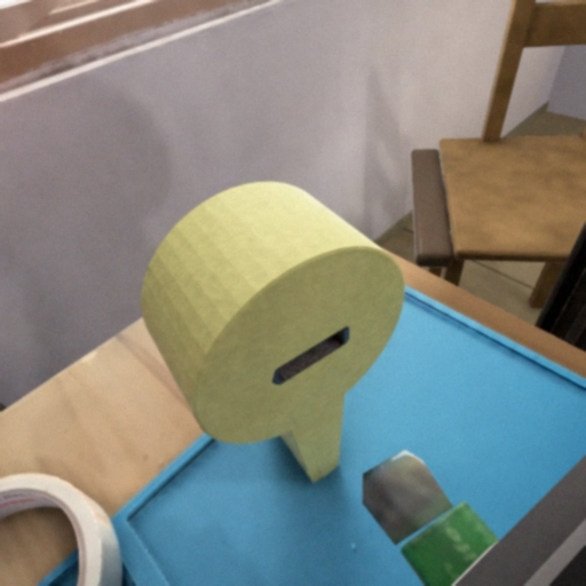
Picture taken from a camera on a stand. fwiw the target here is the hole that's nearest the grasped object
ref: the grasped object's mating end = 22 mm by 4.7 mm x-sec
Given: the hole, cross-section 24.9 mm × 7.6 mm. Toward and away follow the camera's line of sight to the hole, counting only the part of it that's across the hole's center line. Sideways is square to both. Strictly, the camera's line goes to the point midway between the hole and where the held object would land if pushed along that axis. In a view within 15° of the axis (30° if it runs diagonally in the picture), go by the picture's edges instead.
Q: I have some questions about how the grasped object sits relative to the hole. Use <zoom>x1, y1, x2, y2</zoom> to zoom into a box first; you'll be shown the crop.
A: <zoom>180, 276, 490, 586</zoom>
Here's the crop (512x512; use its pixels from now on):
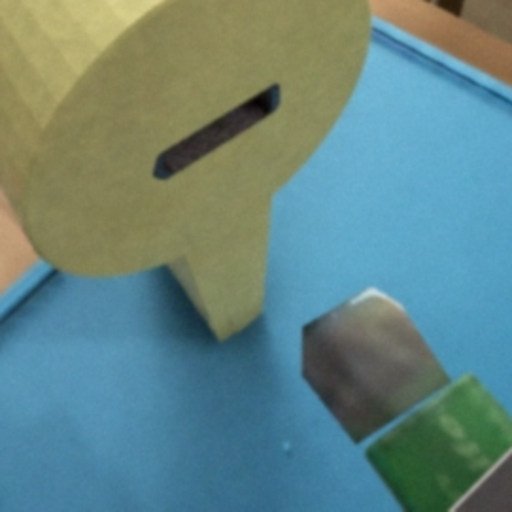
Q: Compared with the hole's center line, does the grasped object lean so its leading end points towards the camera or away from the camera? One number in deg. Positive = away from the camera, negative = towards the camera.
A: -8
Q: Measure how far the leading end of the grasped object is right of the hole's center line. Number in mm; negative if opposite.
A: -4.5
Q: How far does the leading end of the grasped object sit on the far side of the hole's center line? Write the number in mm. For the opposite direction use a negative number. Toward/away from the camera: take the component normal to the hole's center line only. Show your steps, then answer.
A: Leading end at (330, 305), hole at (218, 132)
Gap along the axis ≈ 33.1 mm
Pushed straight in, it lands at (216, 167)
Its miss has a component of 24.8 px away from the camera
Scale that way ≈ 2.59 px/mm
Offset = 24.8 / 2.59 = 9.6 mm
So: 9.6
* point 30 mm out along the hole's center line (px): (327, 258)
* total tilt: 8°
